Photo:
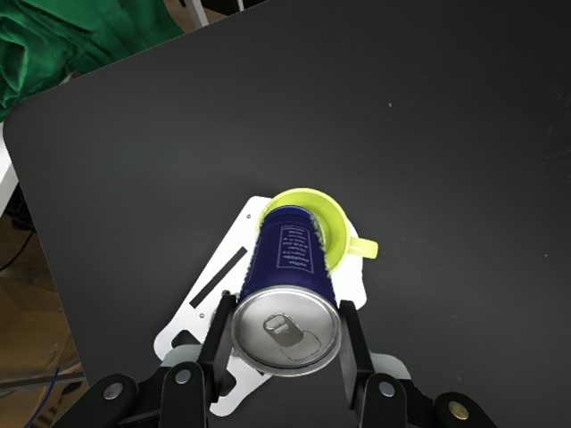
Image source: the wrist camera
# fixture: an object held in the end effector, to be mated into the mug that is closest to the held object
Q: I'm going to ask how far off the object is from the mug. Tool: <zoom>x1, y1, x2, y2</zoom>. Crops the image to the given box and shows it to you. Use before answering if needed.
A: <zoom>60, 70, 410, 420</zoom>
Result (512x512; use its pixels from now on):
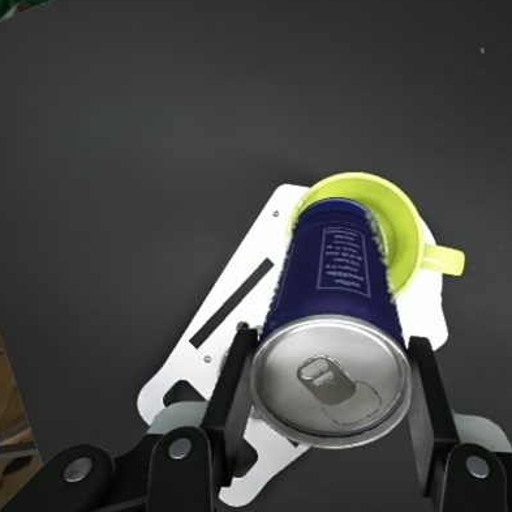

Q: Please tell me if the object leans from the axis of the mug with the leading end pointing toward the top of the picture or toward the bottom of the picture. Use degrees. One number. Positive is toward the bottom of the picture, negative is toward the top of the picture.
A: -27

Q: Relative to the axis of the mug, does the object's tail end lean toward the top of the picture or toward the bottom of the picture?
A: Down

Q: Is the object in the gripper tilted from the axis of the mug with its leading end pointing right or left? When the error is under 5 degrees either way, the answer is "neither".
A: neither
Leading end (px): (336, 239)
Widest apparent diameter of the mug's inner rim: 131 px
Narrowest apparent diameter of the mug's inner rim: 129 px
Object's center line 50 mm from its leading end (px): (334, 288)
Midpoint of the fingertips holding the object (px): (331, 349)
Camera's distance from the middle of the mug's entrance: 24.1 cm
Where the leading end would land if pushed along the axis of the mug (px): (336, 240)
